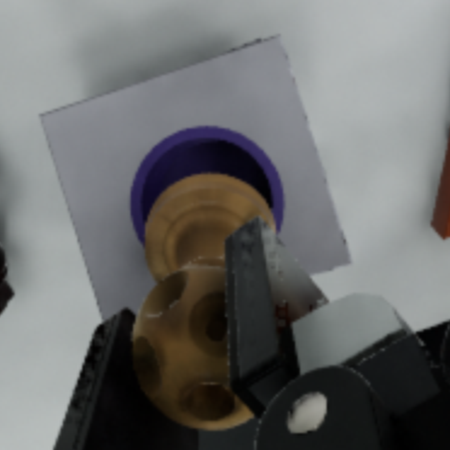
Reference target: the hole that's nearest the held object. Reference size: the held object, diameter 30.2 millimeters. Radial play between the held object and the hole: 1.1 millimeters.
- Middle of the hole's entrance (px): [206, 203]
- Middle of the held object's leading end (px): [211, 233]
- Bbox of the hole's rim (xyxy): [141, 137, 272, 269]
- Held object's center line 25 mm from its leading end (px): [207, 285]
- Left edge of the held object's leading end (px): [146, 235]
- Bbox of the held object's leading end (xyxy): [146, 171, 275, 291]
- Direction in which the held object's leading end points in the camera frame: [0.00, -0.29, 0.96]

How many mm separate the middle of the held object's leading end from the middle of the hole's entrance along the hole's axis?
Unclear from nearly end-on: about 0 to 14 mm. A side view would help.
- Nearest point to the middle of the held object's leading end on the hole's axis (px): [202, 205]
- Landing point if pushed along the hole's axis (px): [213, 230]

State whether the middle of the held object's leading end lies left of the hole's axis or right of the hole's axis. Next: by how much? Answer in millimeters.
1.9 mm right

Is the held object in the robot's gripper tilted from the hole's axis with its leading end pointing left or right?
Left

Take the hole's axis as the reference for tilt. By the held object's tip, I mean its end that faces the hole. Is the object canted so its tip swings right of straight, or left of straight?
Left

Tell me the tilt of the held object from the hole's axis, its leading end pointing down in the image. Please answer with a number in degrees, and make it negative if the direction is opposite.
-16

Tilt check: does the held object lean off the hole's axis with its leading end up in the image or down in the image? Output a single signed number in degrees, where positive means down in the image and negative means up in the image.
-16

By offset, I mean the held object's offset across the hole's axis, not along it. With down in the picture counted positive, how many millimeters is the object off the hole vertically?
6.5 mm

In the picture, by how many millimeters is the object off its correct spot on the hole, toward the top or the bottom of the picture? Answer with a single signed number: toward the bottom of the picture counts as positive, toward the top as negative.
+6.5 mm
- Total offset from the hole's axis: 6.8 mm
